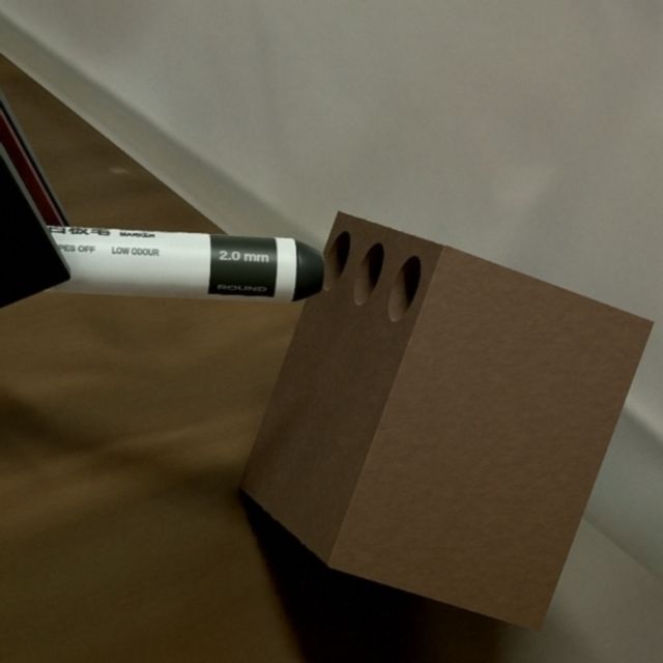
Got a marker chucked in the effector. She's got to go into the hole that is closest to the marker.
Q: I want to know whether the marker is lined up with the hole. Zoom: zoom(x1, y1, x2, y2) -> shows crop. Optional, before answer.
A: zoom(100, 20, 450, 370)
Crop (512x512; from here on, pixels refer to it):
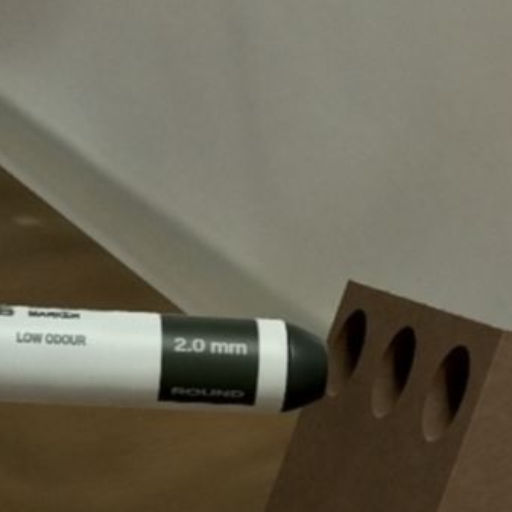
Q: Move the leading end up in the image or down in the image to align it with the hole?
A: up
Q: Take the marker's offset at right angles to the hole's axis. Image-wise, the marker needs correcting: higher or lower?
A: Higher
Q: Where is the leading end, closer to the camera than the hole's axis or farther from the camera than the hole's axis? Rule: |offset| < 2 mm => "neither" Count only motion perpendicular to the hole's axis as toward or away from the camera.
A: closer
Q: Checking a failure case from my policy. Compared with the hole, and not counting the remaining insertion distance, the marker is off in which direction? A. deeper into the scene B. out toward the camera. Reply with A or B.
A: B
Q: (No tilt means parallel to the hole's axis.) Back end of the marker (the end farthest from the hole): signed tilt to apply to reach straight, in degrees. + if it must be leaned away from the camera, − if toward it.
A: -9°
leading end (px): [324, 369]
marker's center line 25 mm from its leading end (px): [183, 362]
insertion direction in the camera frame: [0.89, 0.31, 0.32]
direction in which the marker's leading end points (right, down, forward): [0.99, 0.04, 0.15]
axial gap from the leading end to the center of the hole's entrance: 15 mm
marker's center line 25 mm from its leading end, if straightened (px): [195, 323]
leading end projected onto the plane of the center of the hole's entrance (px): [399, 395]
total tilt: 19°
